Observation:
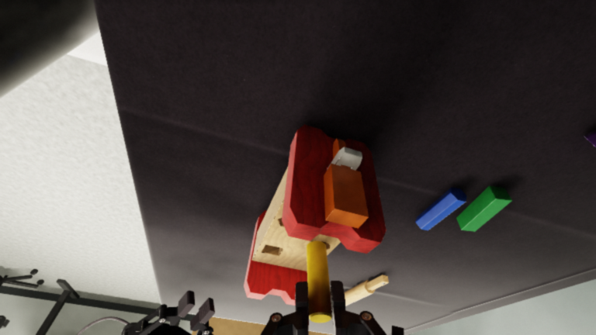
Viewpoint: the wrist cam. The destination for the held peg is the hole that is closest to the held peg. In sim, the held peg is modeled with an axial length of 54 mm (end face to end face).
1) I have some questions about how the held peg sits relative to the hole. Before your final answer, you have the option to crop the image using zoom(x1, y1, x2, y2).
zoom(250, 220, 360, 330)
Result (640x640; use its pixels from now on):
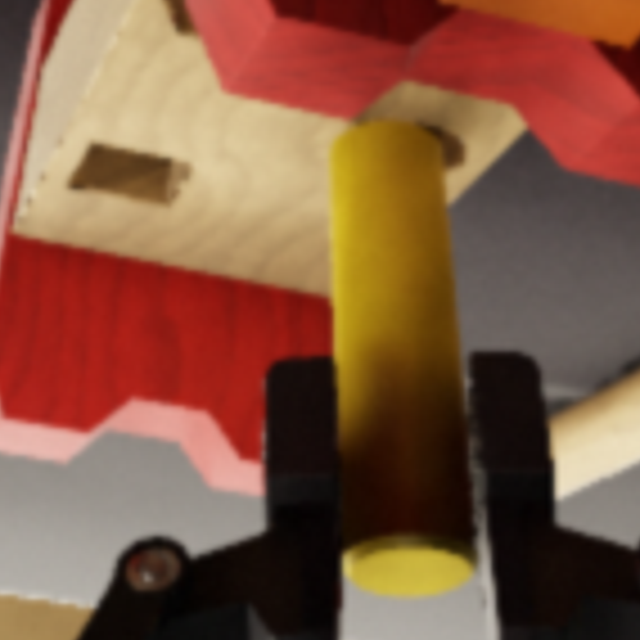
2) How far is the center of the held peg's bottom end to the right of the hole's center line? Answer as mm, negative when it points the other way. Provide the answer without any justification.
-3
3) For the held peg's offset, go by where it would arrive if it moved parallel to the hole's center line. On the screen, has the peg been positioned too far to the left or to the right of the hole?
It has been positioned too far to the left.
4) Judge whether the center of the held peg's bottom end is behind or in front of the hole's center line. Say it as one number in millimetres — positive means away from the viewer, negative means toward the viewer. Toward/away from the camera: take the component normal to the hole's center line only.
-4
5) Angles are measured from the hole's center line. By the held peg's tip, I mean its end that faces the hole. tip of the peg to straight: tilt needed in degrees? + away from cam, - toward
-7°
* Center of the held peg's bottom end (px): [385, 147]
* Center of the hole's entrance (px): [408, 151]
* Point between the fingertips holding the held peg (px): [402, 423]
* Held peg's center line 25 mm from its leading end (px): [395, 321]
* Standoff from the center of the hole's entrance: 2 mm
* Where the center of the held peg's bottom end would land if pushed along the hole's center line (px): [385, 137]
